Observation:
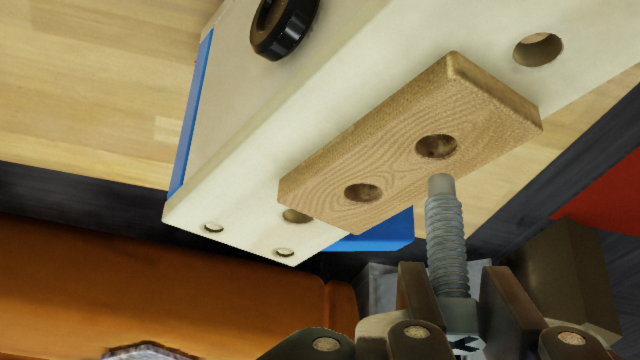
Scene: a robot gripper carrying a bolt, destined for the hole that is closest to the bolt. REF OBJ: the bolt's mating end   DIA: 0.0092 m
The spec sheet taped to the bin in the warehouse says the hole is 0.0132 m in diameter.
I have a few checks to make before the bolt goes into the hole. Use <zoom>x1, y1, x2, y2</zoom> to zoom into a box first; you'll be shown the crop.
<zoom>320, 110, 490, 280</zoom>
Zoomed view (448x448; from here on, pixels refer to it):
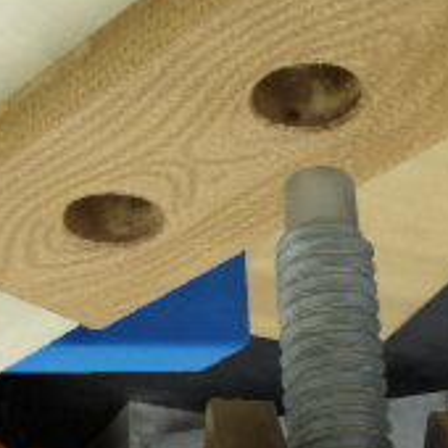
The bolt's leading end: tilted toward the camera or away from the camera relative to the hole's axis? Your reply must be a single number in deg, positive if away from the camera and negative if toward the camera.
0
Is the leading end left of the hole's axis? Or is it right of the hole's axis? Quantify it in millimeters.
right, 0.4 mm
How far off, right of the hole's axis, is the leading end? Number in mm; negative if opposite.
+0.4
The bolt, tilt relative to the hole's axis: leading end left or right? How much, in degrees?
0°
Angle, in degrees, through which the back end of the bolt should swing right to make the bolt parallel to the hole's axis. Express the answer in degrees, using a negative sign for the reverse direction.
0
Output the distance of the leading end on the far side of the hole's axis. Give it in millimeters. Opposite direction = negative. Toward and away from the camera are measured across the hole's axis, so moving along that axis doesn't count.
+1.8
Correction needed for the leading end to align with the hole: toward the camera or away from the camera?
toward
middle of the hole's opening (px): (307, 98)
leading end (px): (318, 183)
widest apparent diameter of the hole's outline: 111 px
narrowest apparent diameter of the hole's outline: 64 px
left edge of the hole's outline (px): (252, 103)
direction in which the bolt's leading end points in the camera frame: [0.04, -0.83, 0.55]
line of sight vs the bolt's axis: 57°
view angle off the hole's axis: 53°
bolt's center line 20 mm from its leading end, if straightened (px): (331, 333)
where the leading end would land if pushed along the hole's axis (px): (311, 107)
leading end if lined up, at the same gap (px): (313, 175)
